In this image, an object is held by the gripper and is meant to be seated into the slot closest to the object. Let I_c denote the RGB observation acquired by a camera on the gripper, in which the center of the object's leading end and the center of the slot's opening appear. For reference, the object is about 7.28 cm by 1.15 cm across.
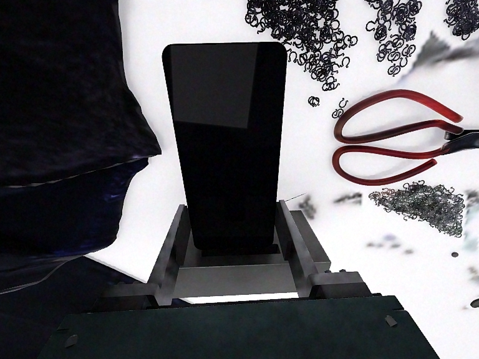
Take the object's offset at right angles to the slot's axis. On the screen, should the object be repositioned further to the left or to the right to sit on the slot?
It should be repositioned further to the right.

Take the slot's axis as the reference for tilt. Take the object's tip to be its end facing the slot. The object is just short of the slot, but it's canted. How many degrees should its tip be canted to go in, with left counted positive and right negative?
+2°

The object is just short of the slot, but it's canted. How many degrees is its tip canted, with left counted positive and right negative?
-2°

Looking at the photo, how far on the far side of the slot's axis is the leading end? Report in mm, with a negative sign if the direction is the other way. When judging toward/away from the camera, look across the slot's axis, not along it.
5.5

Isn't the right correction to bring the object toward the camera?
Yes

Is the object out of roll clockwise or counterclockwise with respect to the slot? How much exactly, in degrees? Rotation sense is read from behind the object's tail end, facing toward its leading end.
1° clockwise

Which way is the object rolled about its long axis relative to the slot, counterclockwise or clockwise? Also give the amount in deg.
1° clockwise

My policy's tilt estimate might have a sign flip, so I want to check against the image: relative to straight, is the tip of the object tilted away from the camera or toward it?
The tip is tilted away from the camera.

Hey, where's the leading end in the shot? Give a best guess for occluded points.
[234, 244]

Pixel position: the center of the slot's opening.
[240, 250]

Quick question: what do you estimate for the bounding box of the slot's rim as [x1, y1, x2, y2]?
[199, 243, 280, 256]

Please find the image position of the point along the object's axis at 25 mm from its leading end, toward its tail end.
[233, 223]

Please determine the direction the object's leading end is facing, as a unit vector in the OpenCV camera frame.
[0.02, 0.89, 0.46]

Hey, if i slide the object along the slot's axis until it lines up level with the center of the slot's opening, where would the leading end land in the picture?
[234, 245]
